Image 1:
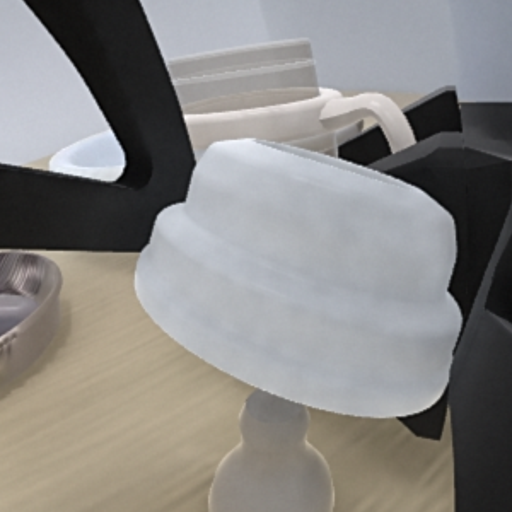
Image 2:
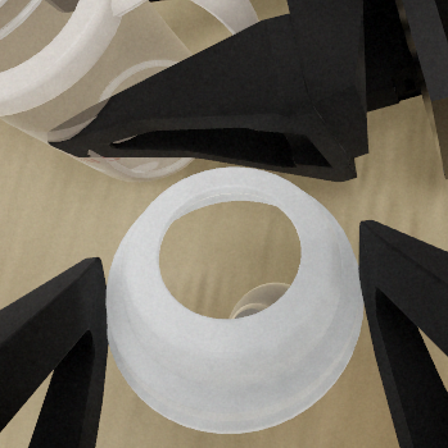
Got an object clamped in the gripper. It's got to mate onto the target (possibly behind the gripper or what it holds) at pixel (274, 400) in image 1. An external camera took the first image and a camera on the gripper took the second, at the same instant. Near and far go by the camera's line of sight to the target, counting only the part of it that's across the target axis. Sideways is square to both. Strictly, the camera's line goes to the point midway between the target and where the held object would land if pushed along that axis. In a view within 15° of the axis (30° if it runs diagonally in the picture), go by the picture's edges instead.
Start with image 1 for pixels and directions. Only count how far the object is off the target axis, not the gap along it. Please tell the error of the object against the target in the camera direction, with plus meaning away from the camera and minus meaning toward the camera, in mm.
+4.8 mm
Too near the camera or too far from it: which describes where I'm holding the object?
Too far from it.
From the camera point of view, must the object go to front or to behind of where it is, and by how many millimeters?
To front, 4.8 mm
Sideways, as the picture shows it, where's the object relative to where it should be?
Too far right
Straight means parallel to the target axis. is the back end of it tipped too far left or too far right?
right
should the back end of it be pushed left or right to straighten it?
left
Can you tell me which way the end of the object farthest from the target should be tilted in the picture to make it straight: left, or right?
Left
